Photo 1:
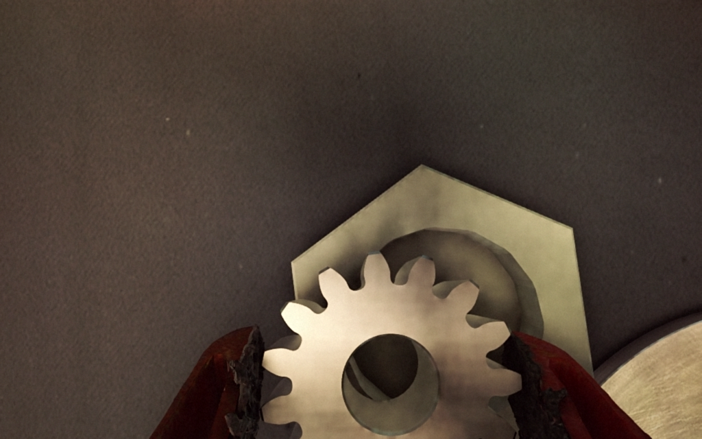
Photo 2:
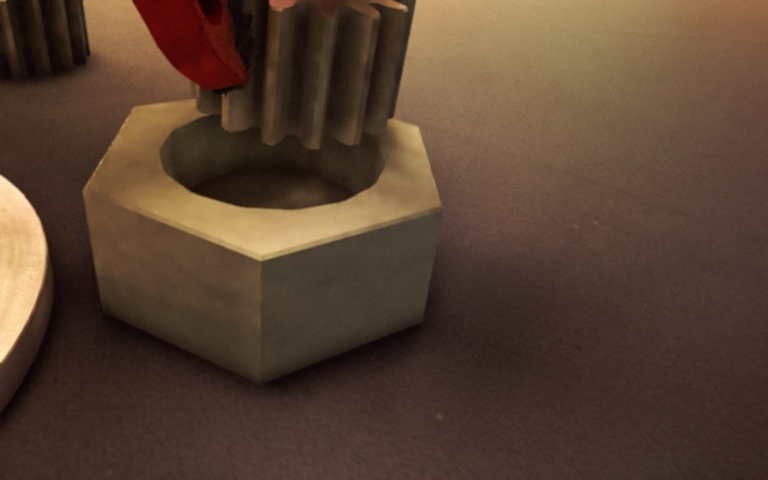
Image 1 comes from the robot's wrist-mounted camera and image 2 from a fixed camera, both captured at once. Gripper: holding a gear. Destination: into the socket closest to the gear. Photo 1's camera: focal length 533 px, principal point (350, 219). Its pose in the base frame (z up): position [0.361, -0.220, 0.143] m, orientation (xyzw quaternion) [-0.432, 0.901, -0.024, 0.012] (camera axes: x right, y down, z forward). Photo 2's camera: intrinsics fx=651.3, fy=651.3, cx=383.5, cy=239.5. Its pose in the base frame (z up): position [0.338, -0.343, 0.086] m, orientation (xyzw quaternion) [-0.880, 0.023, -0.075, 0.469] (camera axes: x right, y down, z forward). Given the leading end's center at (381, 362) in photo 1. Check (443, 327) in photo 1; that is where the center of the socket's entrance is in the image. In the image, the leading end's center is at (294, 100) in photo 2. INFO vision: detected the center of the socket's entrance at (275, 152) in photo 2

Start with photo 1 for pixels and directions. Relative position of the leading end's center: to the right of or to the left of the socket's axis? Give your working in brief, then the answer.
Leading end at (381, 362), socket at (443, 327)
Gap along the axis ≈ 5.2 mm
Pushed straight in, it lands at (379, 357)
Its miss has a component of 63.4 px left
Scale that way ≈ 4.63 px/mm
Offset = 63.4 / 4.63 = 13.7 mm
=> Left
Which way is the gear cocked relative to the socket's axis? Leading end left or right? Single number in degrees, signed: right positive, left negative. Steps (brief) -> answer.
Leading end at (381, 362)
20 mm back along its center line: (388, 378)
If it were straight, that would be at (387, 387)
The difference has a component of 0.8 px right
At about 5.93 px/mm, that's 0.8 / 5.93 = 0.1 mm
Its back end leans asin(0.1 / 20) = 0° that way
=> 0
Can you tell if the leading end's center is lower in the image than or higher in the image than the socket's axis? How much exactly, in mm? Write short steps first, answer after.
Leading end at (381, 362), socket at (443, 327)
Gap along the axis ≈ 5.2 mm
Pushed straight in, it lands at (379, 357)
Its miss has a component of 29.6 px toward the bottom of the picture
Scale that way ≈ 4.68 px/mm
Offset = 29.6 / 4.68 = 6.3 mm
=> Lower, 6.3 mm
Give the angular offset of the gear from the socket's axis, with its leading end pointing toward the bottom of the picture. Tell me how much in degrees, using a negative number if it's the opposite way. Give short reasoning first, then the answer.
Leading end at (381, 362)
20 mm back along its center line: (388, 378)
If it were straight, that would be at (387, 387)
The difference has a component of 8.8 px toward the top of the picture
At about 6.02 px/mm, that's 8.8 / 6.02 = 1.5 mm
Its back end leans asin(1.5 / 20) = 4° that way, so its leading end points toward the bottom of the picture
=> +4
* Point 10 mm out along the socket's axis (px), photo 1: (451, 334)
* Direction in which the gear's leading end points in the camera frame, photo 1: [-0.01, 0.13, 0.99]
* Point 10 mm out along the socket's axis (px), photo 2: (276, 104)
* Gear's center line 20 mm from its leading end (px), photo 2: (303, 5)
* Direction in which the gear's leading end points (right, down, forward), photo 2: [-0.17, 0.80, 0.58]
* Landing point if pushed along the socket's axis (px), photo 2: (294, 122)
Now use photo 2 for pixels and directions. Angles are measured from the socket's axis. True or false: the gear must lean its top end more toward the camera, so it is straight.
False
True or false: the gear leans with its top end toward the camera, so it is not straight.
True
